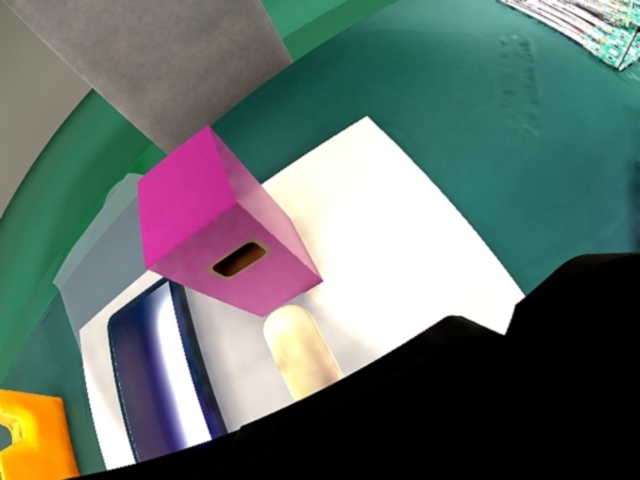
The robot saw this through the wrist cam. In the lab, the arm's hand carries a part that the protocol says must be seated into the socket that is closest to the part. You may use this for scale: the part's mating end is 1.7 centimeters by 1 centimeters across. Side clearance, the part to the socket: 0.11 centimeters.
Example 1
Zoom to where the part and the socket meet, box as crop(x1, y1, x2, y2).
crop(130, 140, 360, 370)
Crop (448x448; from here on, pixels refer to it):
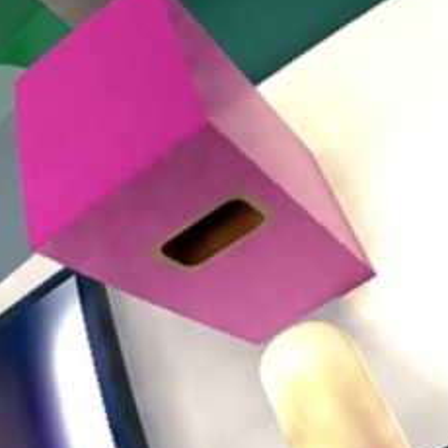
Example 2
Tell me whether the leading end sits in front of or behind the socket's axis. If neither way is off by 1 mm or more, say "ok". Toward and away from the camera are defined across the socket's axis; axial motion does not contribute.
behind
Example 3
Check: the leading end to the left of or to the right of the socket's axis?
right
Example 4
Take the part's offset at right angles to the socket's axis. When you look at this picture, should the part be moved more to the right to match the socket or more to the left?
left
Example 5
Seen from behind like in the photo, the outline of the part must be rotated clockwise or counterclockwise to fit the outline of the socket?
counterclockwise
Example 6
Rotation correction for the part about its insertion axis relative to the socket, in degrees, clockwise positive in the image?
-5.4
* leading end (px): (295, 332)
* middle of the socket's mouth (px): (212, 234)
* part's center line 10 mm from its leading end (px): (318, 382)
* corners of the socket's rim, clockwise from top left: (154, 250), (237, 194), (269, 219), (191, 270)
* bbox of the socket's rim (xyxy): [154, 194, 269, 270]
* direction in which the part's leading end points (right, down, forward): [-0.44, -0.74, 0.51]
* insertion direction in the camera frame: [-0.43, -0.75, 0.50]
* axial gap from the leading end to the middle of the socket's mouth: 22.9 mm
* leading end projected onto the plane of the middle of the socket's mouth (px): (251, 230)
